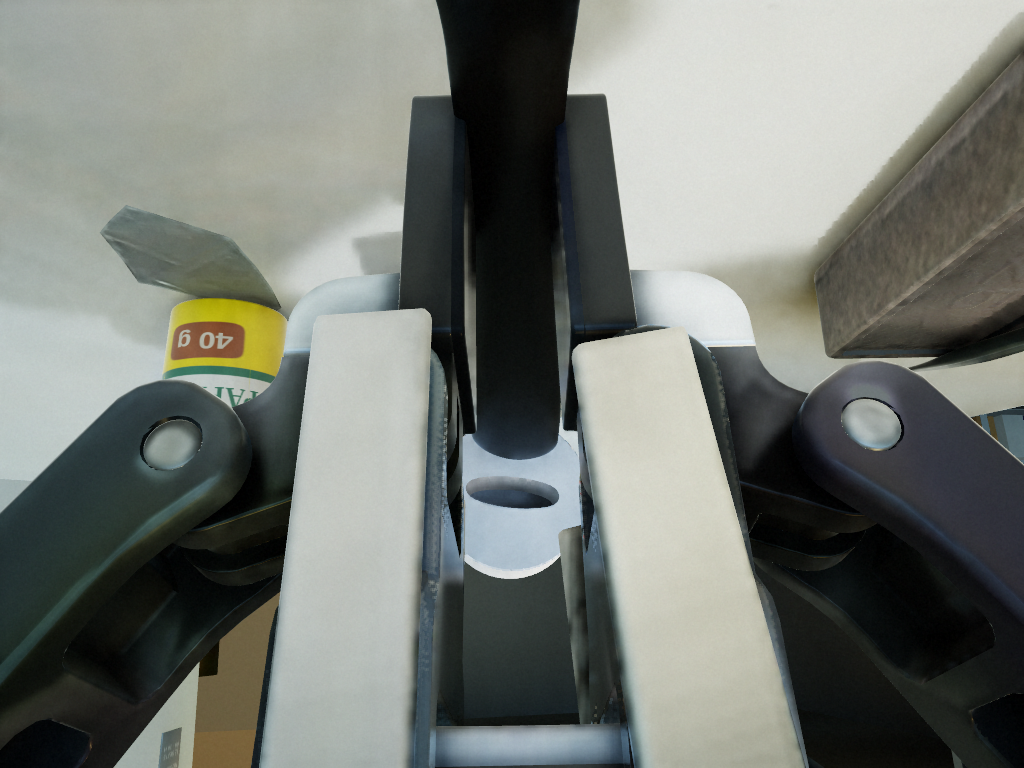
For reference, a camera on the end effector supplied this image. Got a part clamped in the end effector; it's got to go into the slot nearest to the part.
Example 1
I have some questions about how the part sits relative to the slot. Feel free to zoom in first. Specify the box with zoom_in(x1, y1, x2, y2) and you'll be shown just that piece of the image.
zoom_in(360, 290, 640, 570)
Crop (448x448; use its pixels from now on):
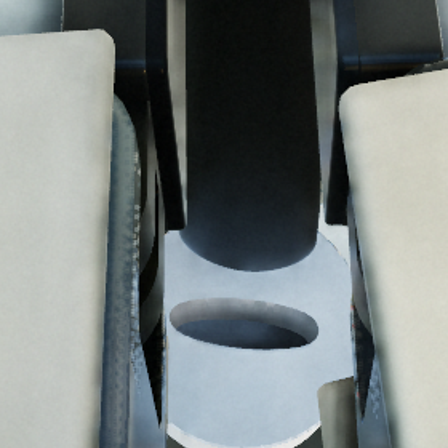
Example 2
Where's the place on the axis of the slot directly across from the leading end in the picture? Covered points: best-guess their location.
(246, 309)
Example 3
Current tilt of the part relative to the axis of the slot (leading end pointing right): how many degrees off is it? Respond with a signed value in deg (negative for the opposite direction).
+0.9
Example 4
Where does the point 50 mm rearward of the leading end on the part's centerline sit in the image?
(250, 86)
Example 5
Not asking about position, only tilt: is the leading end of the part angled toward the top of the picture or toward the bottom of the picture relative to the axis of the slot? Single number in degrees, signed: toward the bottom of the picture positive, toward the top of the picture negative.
+11.3
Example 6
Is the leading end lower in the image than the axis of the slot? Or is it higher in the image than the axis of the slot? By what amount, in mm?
higher, 6.5 mm
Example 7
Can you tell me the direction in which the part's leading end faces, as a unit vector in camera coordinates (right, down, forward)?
[-0.01, 0.47, 0.88]
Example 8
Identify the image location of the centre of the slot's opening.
(244, 323)
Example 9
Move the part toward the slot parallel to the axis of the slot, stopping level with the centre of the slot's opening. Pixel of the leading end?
(244, 281)
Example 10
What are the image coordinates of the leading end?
(246, 264)
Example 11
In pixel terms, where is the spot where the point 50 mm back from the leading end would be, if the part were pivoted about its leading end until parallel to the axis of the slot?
(258, 169)
